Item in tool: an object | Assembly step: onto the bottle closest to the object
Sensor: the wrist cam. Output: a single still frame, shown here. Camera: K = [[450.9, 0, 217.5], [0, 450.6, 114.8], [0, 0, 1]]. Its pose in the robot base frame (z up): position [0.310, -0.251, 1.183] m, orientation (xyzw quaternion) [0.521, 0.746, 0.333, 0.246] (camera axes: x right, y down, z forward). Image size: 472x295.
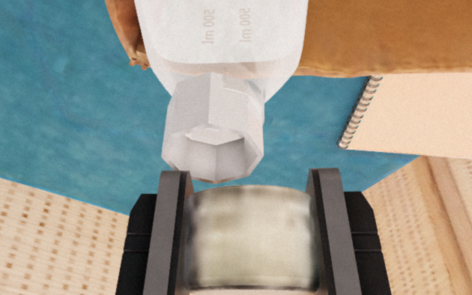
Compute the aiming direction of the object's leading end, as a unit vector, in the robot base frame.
[-0.25, -0.10, -0.96]
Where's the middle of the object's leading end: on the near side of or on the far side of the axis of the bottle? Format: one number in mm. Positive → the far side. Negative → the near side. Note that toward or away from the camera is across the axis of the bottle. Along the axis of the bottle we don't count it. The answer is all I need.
5.6
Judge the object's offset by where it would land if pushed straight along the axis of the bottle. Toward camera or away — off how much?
5.6 mm away from the camera.
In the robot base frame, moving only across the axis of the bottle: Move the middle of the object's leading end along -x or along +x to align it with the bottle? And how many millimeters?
-x, 1.9 mm
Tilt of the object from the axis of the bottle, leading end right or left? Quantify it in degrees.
0°
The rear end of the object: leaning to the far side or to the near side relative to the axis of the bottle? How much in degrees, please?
Far side, 16°
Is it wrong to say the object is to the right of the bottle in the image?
No
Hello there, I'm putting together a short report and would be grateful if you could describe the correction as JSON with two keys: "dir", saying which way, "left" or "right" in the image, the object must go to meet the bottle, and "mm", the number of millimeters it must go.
{"dir": "left", "mm": 9.4}
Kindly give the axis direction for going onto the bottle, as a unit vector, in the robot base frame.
[0.00, 0.00, -1.00]
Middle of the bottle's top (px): (212, 156)
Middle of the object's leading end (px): (249, 202)
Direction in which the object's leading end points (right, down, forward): [0.01, -0.90, 0.43]
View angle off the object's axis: 76°
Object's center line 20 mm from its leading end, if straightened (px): (251, 281)
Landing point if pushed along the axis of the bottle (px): (248, 168)
